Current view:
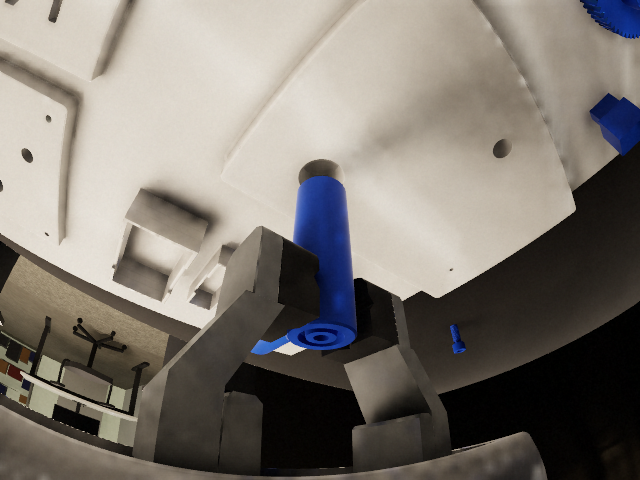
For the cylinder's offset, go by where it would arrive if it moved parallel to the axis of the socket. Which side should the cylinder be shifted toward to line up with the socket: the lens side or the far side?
the far side

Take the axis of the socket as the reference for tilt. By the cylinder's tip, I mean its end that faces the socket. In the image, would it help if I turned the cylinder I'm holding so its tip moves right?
No

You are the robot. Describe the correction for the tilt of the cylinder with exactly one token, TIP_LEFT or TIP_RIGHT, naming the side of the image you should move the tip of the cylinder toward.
TIP_LEFT

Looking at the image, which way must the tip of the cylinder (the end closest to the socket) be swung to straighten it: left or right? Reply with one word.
left
